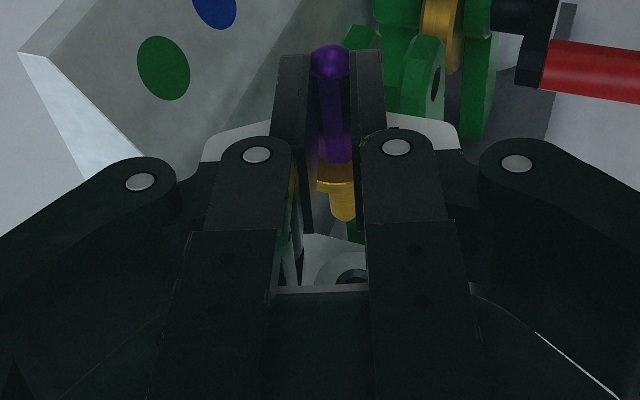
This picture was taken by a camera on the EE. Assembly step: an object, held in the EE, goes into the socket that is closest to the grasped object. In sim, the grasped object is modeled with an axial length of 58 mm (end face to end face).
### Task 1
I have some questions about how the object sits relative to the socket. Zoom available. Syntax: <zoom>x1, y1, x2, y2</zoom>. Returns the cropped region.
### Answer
<zoom>240, 110, 450, 320</zoom>
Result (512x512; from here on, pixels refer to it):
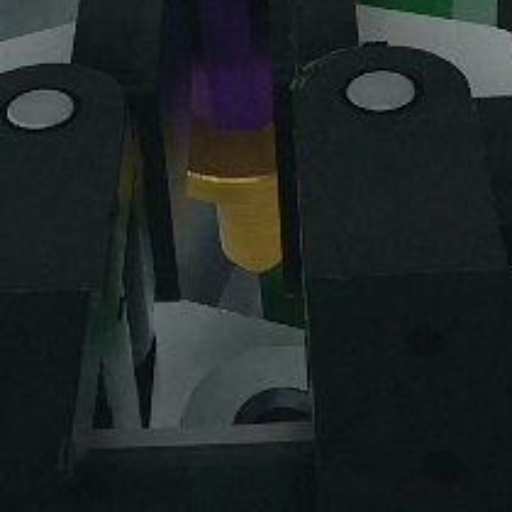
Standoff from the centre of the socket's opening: 30 mm
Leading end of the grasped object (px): [258, 255]

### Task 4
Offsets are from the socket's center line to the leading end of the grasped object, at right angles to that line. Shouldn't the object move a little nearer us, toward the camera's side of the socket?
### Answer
Yes
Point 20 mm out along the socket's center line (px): [271, 336]
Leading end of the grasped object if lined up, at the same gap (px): [265, 283]

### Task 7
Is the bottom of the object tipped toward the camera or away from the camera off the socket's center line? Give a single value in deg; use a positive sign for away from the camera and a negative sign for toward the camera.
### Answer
1
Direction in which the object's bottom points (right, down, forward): [0.09, 0.61, 0.78]

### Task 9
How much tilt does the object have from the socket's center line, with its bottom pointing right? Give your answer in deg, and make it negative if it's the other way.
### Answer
-1

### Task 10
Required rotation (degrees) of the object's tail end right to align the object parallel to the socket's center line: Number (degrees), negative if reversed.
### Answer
-1
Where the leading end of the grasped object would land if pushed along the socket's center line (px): [275, 402]
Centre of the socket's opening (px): [282, 429]
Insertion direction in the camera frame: [0.10, 0.63, 0.77]
